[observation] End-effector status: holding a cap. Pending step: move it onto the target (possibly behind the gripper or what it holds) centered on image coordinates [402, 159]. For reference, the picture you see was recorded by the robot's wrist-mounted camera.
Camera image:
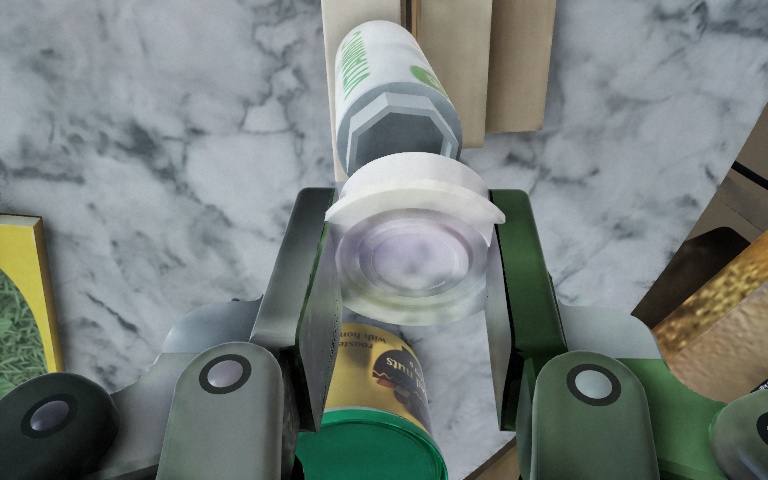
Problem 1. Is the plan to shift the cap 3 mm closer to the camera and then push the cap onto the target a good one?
No. Tilt the cap's tail end 11 degrees right and 14 degrees closer to the camera, pivoting on its leading end. Then make that move, and guide it straight on.

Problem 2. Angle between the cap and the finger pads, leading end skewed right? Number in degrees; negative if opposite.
0
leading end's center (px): (415, 212)
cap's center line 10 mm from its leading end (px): (414, 252)
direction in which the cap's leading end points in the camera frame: [0.06, -0.72, 0.69]
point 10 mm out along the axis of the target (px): (407, 178)
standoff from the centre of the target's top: 18 mm
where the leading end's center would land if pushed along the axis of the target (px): (405, 172)
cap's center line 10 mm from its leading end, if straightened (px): (422, 239)
